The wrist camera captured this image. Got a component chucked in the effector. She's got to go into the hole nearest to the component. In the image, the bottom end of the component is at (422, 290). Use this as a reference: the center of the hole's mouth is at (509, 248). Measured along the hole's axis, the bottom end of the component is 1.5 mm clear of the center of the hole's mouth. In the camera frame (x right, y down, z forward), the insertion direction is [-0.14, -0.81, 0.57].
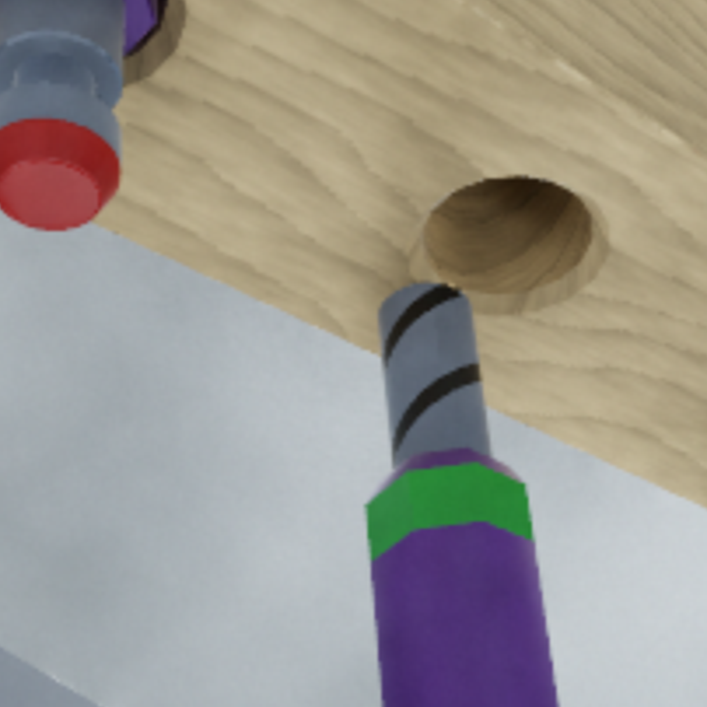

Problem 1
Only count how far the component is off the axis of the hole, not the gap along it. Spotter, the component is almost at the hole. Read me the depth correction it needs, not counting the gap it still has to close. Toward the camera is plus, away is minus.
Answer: +2.9 mm
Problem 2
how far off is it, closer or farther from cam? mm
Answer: farther, 2.9 mm
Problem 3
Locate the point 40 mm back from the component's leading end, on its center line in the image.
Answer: (464, 650)
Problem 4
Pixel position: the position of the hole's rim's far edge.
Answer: (514, 311)
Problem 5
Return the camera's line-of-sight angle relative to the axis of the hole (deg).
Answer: 48.0°
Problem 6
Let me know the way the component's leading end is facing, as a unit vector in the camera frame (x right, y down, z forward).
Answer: [-0.15, -0.81, 0.57]
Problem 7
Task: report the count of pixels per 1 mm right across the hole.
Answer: 10.5
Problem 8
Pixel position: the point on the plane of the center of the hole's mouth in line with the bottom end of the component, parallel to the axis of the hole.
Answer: (421, 279)
